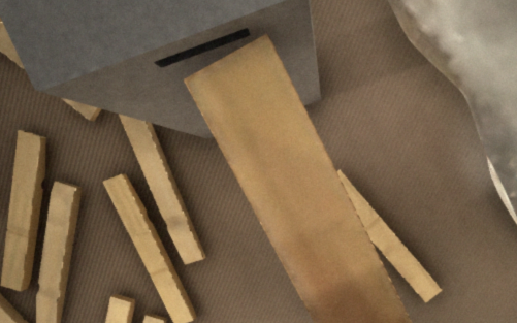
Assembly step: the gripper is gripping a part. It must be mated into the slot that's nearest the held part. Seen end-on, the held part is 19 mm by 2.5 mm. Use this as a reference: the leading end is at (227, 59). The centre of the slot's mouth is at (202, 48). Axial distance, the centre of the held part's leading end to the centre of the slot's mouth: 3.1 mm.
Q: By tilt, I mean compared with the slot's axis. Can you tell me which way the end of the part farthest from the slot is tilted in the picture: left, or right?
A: Right

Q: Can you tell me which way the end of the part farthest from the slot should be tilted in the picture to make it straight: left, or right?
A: Left

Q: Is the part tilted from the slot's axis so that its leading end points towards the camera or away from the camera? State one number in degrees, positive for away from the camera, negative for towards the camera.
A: 6

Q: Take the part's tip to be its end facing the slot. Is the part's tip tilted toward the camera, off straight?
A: No.
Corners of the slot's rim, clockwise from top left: (152, 62), (247, 27), (251, 35), (161, 67)
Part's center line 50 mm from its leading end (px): (340, 277)
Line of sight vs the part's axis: 62°
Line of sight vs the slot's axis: 66°
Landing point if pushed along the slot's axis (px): (221, 42)
